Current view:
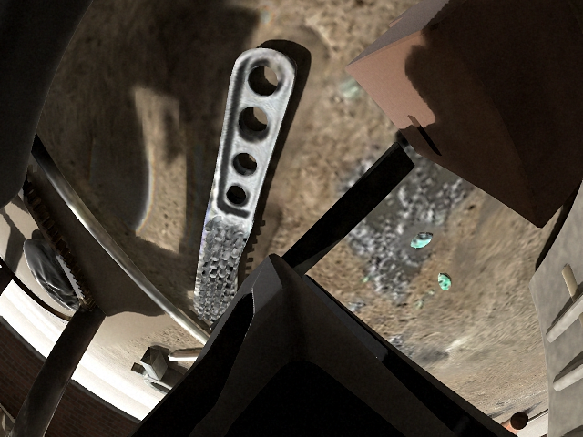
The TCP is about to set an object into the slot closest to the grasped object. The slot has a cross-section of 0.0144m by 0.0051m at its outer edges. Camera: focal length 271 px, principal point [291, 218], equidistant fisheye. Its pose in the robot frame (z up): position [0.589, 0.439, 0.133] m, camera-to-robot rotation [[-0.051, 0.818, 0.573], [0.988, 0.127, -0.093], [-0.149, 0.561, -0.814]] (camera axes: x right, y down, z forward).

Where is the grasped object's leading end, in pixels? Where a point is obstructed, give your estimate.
[406, 153]
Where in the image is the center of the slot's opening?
[425, 135]
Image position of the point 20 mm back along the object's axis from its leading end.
[355, 205]
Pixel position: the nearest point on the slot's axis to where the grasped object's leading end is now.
[406, 153]
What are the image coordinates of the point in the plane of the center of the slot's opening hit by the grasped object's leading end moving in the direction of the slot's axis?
[425, 135]
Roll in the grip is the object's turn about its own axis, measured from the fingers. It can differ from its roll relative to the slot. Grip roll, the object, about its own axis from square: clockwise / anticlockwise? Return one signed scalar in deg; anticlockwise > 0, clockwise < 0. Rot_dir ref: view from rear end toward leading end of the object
-15
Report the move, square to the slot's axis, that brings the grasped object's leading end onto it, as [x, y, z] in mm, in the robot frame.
[0.0, -0.1, -0.1]
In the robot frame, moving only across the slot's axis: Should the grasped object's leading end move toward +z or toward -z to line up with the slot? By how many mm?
0.1 mm -z
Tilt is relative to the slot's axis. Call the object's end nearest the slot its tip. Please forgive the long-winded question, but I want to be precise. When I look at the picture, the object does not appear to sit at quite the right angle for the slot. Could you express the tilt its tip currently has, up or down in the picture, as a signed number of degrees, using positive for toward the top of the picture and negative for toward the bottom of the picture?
+3°
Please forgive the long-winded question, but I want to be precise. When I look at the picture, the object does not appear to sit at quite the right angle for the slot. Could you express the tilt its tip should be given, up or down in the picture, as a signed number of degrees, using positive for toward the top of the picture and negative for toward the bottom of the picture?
-3°
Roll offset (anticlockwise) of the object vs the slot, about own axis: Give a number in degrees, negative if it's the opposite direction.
-16
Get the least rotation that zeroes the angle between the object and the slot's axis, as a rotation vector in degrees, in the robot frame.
[2, 1, -3]
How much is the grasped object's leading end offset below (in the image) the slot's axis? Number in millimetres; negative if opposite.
+0.1
